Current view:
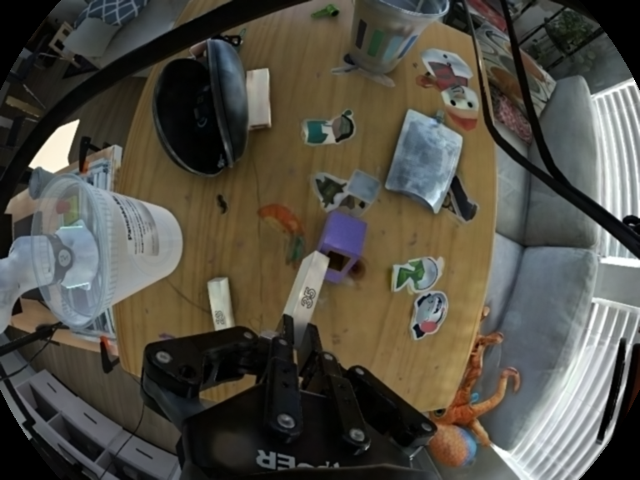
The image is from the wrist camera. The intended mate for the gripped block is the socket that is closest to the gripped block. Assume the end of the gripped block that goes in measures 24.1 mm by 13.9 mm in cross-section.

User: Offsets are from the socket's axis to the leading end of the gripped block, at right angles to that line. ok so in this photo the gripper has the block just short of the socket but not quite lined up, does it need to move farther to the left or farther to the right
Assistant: farther to the right
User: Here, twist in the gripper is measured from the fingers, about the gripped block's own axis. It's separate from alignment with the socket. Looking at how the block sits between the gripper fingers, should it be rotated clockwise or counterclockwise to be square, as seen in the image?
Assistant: Counterclockwise
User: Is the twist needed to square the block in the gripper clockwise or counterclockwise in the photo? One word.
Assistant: counterclockwise
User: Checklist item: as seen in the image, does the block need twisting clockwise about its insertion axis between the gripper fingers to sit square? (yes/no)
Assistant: No
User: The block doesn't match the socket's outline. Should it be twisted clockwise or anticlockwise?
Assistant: anticlockwise
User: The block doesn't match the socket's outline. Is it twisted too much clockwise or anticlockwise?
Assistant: clockwise
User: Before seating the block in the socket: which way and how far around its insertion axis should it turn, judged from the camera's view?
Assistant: counterclockwise 16°
